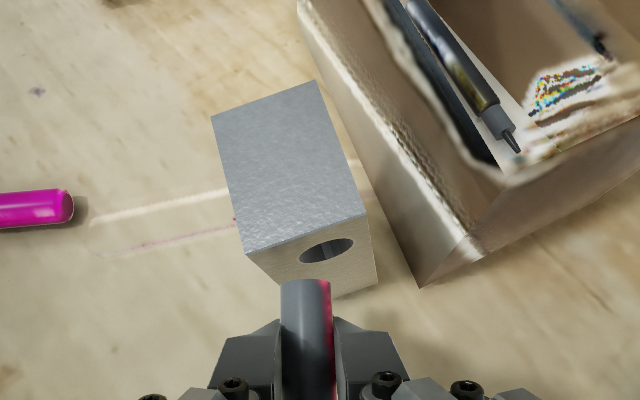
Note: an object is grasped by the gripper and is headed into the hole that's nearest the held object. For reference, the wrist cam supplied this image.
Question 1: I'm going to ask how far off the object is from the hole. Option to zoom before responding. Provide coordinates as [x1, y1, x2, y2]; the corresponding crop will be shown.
[140, 160, 380, 400]
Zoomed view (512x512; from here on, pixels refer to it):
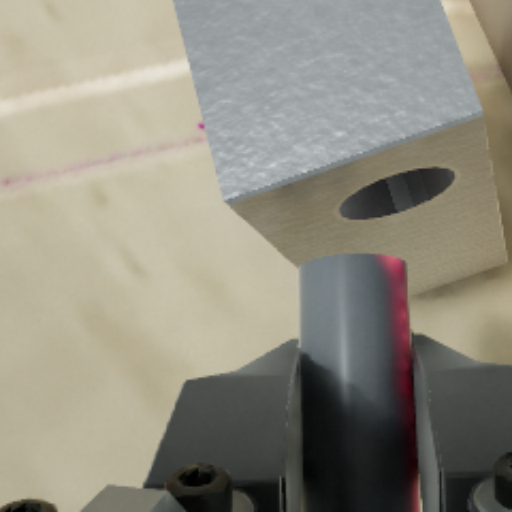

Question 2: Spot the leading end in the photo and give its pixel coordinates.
[352, 267]

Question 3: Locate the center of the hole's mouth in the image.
[397, 194]

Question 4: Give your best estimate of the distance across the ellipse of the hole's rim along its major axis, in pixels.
122

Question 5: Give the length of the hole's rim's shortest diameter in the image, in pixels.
37

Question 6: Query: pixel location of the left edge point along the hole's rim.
[338, 213]

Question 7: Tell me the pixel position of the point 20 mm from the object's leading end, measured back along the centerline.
[357, 416]

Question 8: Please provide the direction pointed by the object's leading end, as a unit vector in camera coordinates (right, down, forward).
[-0.04, -0.91, 0.41]

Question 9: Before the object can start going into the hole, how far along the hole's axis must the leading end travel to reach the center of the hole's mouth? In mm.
9.4 mm

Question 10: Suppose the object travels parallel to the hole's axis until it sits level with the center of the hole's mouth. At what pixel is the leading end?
[334, 206]

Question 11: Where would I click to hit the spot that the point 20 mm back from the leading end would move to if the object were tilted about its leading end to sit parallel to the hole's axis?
[395, 409]

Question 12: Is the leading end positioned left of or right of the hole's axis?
Left

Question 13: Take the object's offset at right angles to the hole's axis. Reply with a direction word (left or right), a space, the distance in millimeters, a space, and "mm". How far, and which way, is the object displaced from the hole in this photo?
left 9.3 mm

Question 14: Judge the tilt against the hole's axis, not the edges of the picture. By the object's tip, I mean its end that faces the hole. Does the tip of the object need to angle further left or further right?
Further left

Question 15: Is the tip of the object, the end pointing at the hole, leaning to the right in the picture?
Yes

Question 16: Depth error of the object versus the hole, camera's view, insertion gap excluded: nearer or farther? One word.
nearer

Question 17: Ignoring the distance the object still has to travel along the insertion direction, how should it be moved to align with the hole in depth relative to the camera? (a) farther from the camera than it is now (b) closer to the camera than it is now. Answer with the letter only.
a
